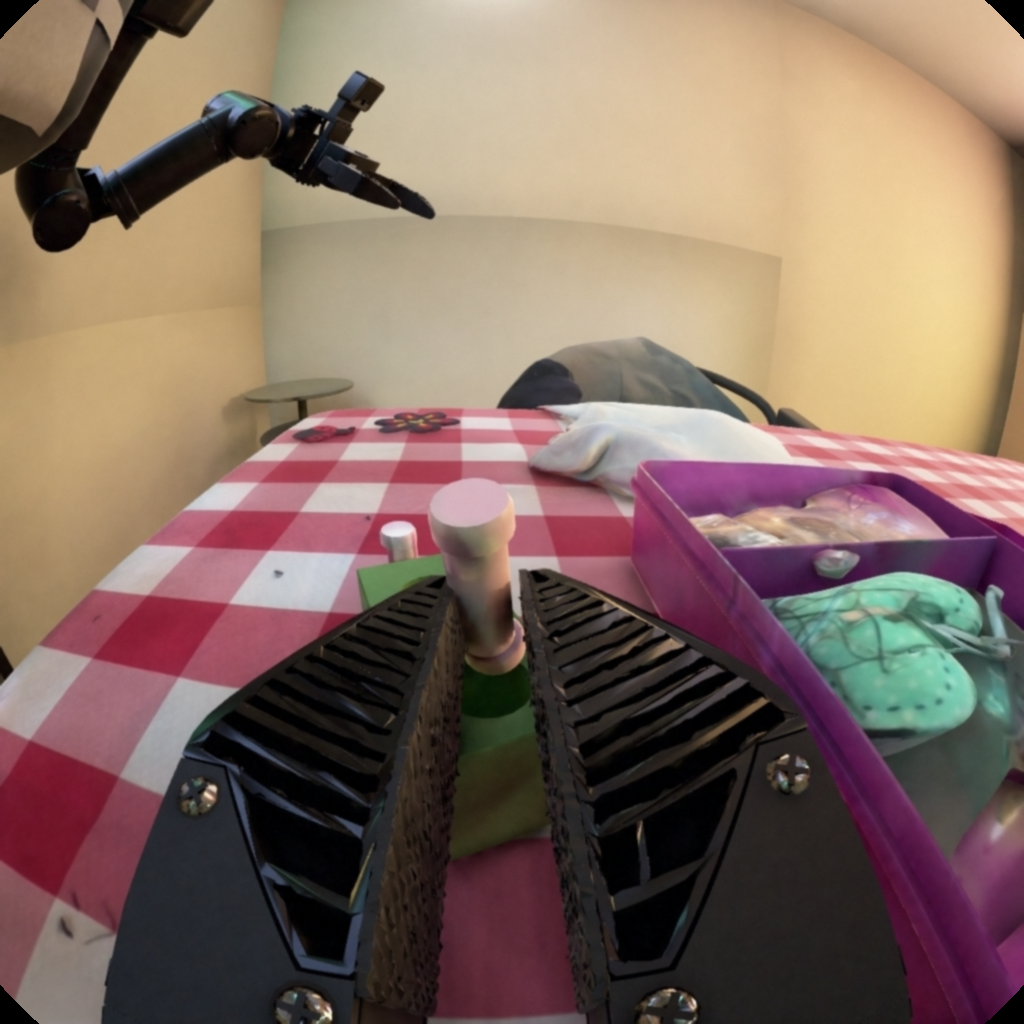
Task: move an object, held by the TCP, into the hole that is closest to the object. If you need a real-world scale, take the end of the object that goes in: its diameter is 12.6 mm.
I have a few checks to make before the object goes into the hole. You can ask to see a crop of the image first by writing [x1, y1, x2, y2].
[300, 460, 640, 800]
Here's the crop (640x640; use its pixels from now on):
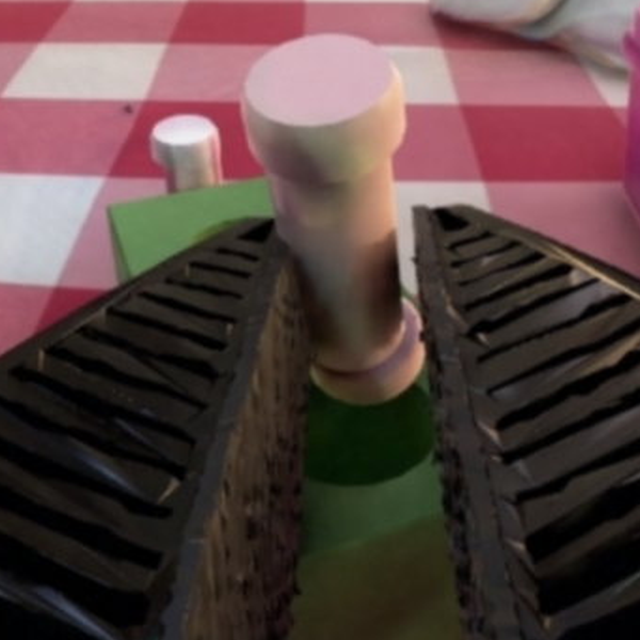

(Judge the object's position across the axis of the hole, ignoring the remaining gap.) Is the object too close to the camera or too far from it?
Too far

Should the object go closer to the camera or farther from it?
Closer

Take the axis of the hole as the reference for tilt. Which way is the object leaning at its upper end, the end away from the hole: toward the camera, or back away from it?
Toward the camera

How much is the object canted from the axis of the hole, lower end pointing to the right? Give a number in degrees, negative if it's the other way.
6
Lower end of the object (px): (366, 361)
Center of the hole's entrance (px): (352, 421)
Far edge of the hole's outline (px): (353, 363)
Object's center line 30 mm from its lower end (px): (335, 162)
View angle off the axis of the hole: 45°
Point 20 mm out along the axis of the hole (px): (353, 264)
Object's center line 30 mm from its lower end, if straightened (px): (372, 109)
